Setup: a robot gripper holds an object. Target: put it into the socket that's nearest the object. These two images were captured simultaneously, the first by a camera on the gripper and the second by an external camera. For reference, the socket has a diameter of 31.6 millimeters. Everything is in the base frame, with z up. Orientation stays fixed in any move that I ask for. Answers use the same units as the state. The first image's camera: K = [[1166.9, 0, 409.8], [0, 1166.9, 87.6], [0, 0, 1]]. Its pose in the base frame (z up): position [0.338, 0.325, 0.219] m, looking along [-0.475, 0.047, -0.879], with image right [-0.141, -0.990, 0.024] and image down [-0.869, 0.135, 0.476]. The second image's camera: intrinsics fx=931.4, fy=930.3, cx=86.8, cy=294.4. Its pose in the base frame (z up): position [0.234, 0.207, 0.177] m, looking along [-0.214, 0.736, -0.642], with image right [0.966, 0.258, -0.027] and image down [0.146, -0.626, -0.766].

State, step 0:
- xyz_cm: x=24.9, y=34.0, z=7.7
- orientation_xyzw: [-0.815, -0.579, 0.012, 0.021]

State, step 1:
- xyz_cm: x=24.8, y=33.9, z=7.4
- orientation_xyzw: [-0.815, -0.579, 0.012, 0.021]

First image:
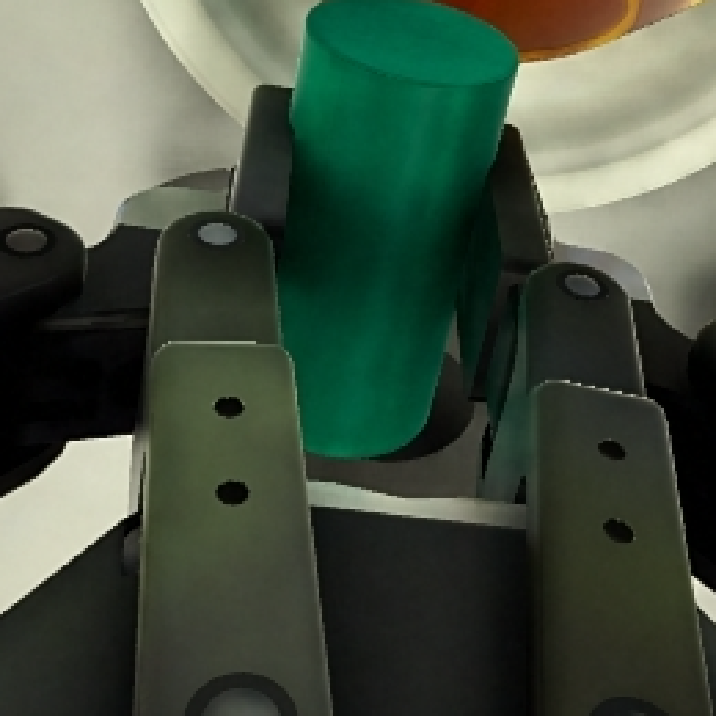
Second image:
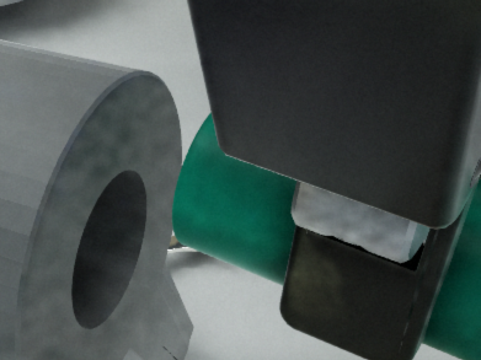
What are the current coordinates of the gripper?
x=24.8, y=33.9, z=7.4
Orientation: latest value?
[-0.815, -0.579, 0.012, 0.021]
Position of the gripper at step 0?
x=24.9, y=34.0, z=7.7
